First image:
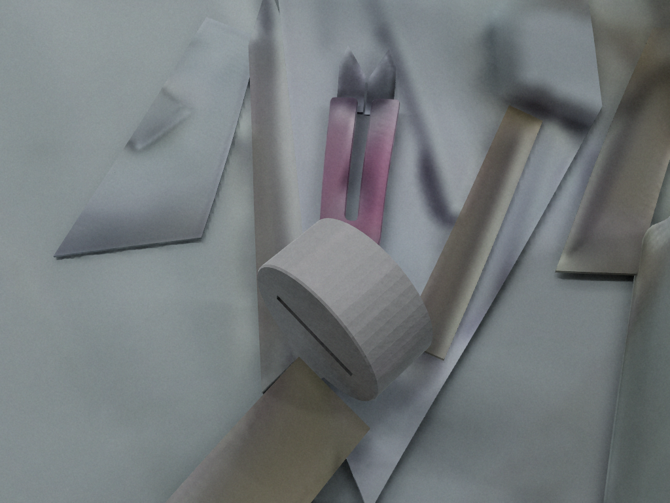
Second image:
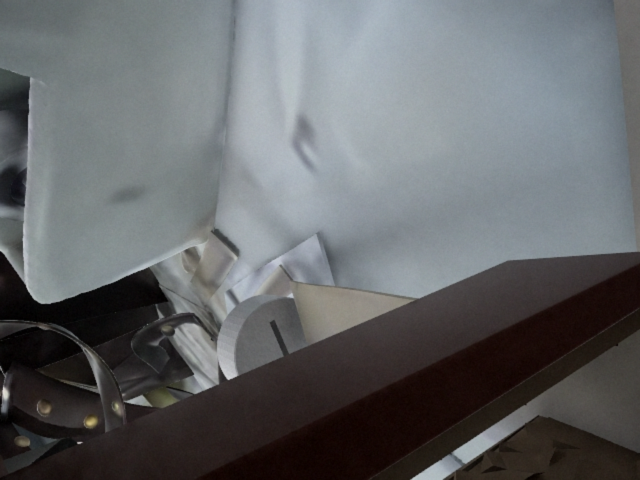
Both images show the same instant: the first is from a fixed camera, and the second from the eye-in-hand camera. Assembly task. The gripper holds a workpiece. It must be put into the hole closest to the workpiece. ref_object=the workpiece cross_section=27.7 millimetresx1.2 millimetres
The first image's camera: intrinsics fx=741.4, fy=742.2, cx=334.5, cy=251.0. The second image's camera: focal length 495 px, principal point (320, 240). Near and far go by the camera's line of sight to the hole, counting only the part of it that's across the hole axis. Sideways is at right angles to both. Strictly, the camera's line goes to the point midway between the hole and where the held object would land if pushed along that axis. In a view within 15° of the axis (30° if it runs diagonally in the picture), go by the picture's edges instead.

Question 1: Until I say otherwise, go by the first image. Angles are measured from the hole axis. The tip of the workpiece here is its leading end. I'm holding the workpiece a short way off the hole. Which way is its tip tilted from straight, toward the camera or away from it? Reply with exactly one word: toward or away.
away

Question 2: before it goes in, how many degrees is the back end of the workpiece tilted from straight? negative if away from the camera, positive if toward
+15°

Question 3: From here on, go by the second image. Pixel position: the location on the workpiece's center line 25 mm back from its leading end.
(312, 315)

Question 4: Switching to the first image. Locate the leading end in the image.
(334, 391)

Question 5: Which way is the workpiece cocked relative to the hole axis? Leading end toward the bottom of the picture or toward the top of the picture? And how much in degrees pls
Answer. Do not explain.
6° up

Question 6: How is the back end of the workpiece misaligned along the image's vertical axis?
Tilted down

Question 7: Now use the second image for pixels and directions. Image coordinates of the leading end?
(298, 310)

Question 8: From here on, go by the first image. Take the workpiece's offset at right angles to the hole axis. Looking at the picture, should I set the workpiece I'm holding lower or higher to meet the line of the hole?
higher

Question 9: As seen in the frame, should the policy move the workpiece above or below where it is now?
Above

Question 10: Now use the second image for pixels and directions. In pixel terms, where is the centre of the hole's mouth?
(284, 350)

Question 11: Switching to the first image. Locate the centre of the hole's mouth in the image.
(313, 335)

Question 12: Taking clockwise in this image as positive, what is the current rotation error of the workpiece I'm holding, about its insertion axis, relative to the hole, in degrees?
+8°

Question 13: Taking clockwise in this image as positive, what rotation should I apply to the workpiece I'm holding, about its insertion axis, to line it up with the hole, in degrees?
-8°

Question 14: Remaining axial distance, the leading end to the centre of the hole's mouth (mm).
3.1 mm

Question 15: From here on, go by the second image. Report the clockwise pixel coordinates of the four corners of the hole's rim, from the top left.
(269, 322), (274, 319), (299, 378), (294, 381)

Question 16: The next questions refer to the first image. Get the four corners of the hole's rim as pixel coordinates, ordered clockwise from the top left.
(277, 295), (352, 373), (351, 376), (276, 298)

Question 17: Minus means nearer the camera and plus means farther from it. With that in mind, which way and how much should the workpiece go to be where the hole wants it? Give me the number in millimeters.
-10.0 mm

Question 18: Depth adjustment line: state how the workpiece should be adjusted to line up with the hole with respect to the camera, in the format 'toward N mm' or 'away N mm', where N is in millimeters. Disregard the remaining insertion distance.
toward 10.0 mm

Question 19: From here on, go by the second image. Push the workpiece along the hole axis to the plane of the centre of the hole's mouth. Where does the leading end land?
(295, 310)

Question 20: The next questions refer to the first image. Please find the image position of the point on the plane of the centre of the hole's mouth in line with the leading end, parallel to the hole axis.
(342, 384)

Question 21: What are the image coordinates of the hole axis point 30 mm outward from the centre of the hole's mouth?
(226, 411)

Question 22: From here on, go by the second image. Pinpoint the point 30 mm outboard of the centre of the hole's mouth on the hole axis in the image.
(320, 363)

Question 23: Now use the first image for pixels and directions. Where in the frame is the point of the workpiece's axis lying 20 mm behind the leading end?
(291, 444)

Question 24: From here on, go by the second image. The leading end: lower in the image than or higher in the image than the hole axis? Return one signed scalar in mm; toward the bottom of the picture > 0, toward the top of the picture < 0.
-18.0

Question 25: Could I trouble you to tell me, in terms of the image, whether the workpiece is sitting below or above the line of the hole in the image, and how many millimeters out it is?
Above, 18.0 mm

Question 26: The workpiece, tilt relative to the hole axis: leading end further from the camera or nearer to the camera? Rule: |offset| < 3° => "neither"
further

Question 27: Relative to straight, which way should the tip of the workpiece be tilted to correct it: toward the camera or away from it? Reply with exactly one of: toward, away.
toward
